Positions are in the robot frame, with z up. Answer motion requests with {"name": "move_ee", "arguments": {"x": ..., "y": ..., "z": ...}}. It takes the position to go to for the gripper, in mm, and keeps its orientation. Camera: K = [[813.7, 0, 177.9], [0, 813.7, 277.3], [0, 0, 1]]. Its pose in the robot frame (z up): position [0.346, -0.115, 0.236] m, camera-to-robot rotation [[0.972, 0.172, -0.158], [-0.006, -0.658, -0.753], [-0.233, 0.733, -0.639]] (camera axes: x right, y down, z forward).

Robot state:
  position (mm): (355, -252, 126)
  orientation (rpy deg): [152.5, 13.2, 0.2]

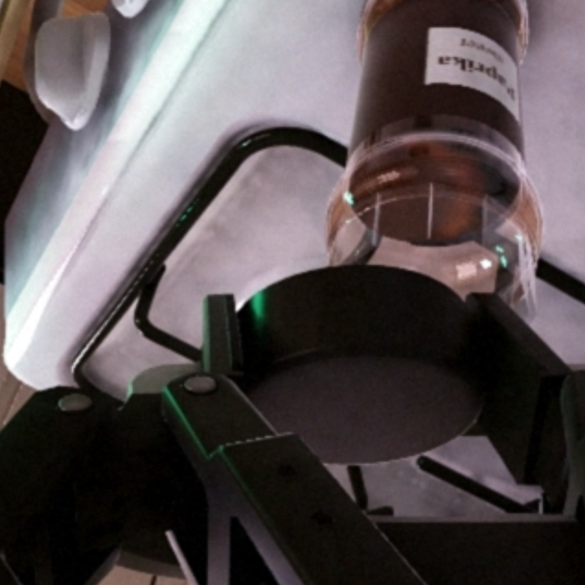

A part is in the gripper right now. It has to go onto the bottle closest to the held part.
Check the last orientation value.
[152.5, 13.2, 0.2]

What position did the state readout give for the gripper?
(355, -252, 126)
